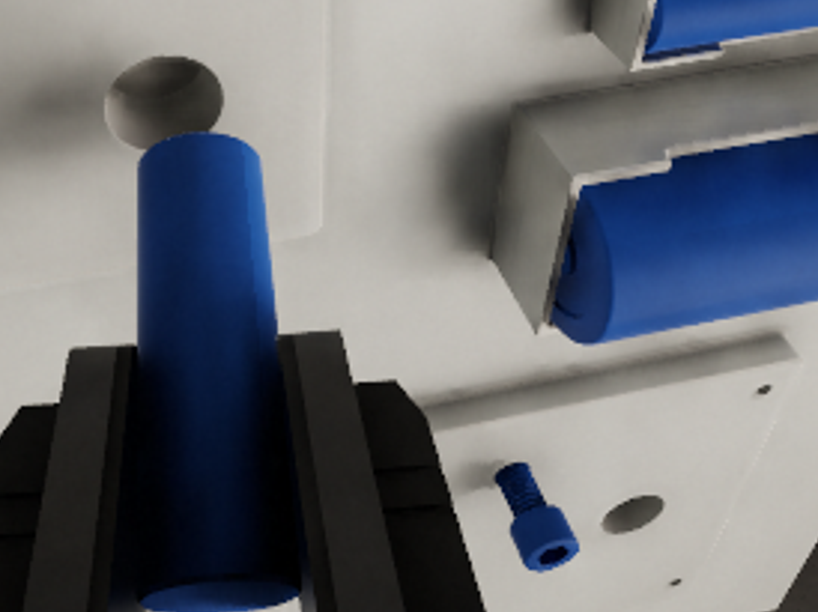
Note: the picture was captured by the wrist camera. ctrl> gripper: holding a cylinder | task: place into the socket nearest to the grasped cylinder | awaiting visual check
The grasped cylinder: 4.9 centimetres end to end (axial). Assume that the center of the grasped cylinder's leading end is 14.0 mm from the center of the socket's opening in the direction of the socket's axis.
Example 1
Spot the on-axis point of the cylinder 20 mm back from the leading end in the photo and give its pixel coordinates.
x=206, y=310

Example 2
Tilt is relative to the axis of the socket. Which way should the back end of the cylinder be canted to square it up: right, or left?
It should be canted right.

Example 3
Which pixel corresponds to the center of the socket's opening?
x=164, y=105

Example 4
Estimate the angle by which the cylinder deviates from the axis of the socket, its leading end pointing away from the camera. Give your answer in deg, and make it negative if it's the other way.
-14

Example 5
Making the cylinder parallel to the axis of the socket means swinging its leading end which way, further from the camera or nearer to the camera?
further

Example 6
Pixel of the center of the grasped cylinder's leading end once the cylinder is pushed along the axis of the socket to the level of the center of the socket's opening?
x=183, y=102

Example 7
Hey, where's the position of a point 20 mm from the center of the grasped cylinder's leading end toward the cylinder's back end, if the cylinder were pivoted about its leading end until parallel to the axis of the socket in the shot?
x=228, y=281

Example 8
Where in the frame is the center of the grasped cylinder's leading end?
x=199, y=165

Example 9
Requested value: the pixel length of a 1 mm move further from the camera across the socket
5.6
